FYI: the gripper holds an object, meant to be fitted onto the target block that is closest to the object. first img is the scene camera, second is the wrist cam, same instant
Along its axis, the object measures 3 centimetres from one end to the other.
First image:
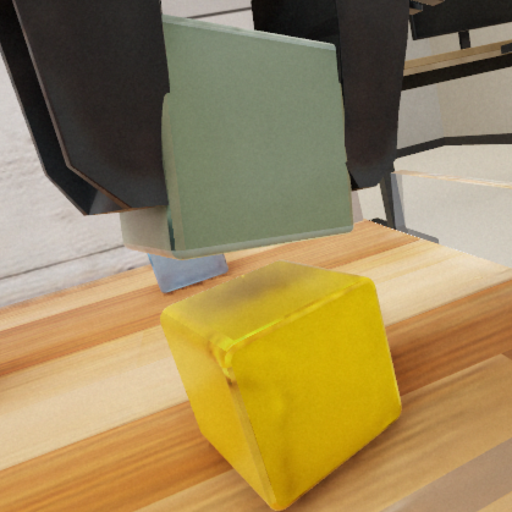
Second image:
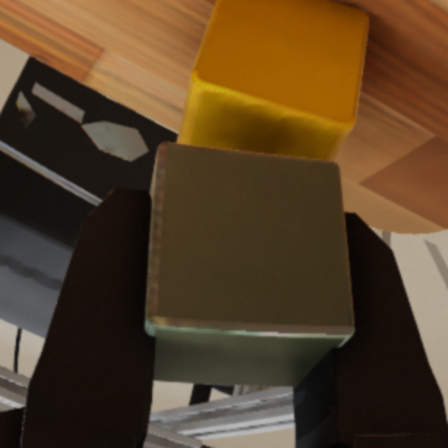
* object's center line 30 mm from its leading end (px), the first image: [216, 59]
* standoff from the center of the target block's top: 9.7 mm
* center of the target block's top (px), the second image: [254, 152]
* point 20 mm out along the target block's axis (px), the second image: [230, 249]
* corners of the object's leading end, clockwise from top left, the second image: [157, 137], [341, 156], [295, 238], [143, 225]
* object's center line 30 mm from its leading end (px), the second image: [236, 361]
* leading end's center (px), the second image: [234, 194]
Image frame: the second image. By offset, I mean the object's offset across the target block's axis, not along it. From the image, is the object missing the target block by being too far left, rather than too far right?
Yes
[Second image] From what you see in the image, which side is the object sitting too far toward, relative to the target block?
The left
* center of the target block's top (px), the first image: [260, 291]
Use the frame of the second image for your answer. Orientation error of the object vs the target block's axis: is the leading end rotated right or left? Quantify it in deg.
left, 12 deg
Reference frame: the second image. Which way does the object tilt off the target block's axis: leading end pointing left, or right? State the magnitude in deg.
left, 12 deg
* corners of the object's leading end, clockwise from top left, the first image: [121, 250], [270, 231], [357, 235], [176, 262]
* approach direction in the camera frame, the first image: [0.21, 0.94, 0.28]
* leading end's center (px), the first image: [235, 243]
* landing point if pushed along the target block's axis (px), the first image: [251, 295]
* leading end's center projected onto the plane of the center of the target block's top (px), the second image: [245, 149]
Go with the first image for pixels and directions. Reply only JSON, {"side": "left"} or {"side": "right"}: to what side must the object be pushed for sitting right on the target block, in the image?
{"side": "right"}
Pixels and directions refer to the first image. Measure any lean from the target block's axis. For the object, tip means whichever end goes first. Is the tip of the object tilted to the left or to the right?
The tip is tilted to the left.
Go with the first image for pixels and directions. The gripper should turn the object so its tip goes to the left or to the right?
So the tip goes to the right.
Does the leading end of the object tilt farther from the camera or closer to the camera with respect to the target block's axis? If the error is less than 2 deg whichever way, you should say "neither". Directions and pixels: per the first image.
closer
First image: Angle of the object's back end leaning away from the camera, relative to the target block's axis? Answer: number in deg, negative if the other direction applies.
+7
